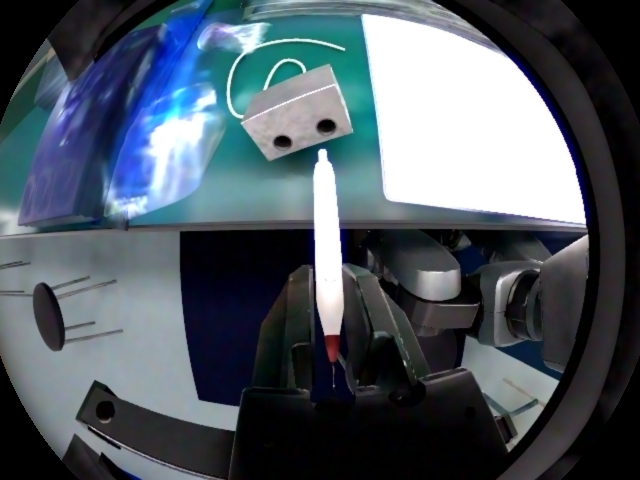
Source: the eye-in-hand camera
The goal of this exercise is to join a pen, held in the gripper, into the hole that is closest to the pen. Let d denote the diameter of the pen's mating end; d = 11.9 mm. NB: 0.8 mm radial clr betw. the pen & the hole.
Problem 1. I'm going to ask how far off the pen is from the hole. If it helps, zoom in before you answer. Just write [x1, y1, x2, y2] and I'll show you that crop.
[250, 90, 380, 220]
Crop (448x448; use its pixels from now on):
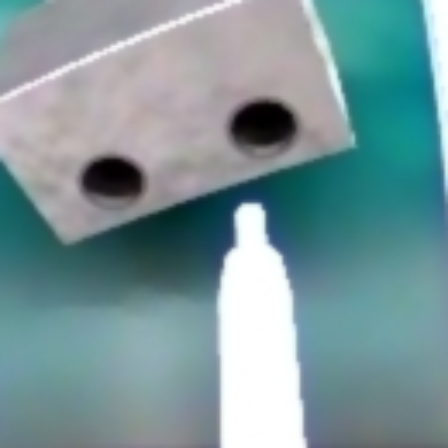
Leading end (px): [250, 213]
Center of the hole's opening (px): [263, 128]
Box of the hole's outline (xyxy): [231, 101, 296, 154]
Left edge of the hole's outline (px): [231, 130]
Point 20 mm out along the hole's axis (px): [269, 181]
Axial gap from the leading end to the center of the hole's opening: 29.2 mm
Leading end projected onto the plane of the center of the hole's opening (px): [244, 132]
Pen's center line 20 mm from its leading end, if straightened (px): [254, 285]
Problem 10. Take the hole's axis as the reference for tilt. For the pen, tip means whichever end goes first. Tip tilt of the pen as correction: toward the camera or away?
As correction, the tip should be tilted 2° away from the camera.
